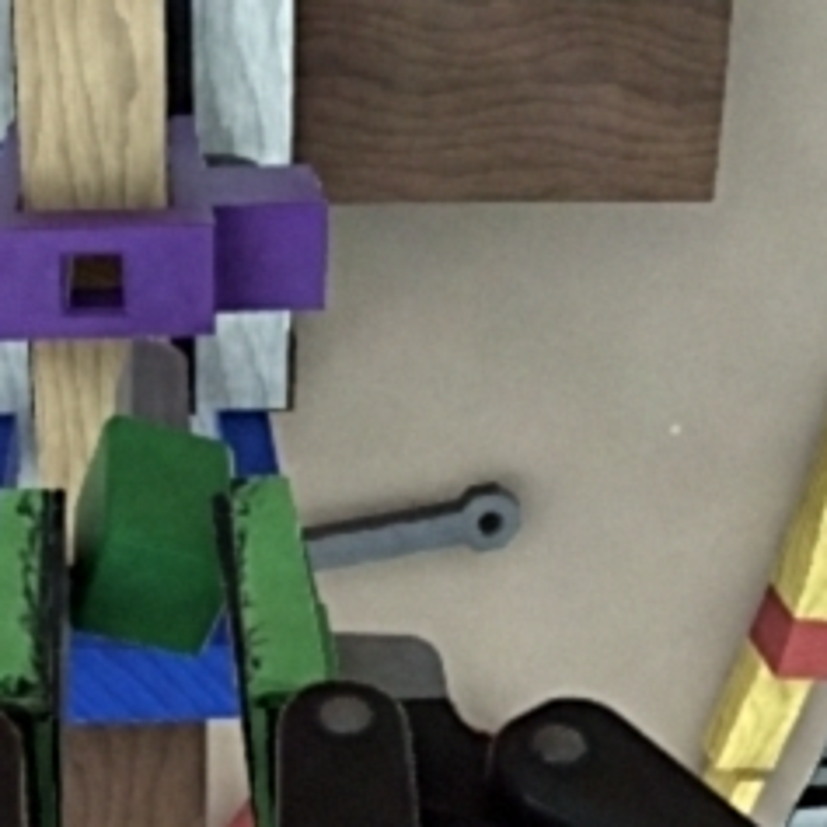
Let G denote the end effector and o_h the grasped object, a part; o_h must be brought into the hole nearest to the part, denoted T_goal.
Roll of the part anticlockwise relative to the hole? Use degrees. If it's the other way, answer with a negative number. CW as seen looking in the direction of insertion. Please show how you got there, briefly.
Across its leading end, its midline runs from (130, 348) to (170, 359)
Matched to the hole, that would run from (129, 354) to (171, 353)
So it's rolled about 19° clockwise
Answer: -19
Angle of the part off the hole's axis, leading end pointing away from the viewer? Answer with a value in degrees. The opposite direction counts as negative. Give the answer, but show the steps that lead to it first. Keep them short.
If it were straight, the part would be seen about 24° from end-on
It's seen about 31° from end-on
Its rear end leans 31 - 24 = 7° away from the viewer, so its leading end points toward the viewer
Answer: -7
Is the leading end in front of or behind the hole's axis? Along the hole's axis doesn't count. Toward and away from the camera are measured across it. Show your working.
Leading end at (150, 354), hole at (94, 284)
Gap along the axis ≈ 16.1 mm
Pushed straight in, it lands at (149, 310)
Its miss has a component of 25.7 px away from the viewer
Scale that way ≈ 6.2 px/mm
Offset = 25.7 / 6.2 = 4.1 mm
Answer: Behind
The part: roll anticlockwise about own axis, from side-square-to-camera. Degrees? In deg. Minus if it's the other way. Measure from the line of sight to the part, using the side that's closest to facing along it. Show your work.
Across its leading end, its midline runs from (130, 348) to (170, 359)
Square to the camera, that would run from (129, 354) to (171, 353)
So it's rolled about 18° clockwise
Answer: -18
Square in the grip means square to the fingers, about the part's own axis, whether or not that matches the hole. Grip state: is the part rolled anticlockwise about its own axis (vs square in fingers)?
No
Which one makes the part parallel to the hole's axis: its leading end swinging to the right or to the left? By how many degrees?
0°
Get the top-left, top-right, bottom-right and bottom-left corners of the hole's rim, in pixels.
(62, 255), (125, 253), (127, 312), (65, 313)
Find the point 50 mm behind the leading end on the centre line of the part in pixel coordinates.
(154, 590)
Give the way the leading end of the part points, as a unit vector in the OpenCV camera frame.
[-0.02, -0.50, 0.87]
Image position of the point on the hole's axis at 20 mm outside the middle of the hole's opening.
(90, 336)
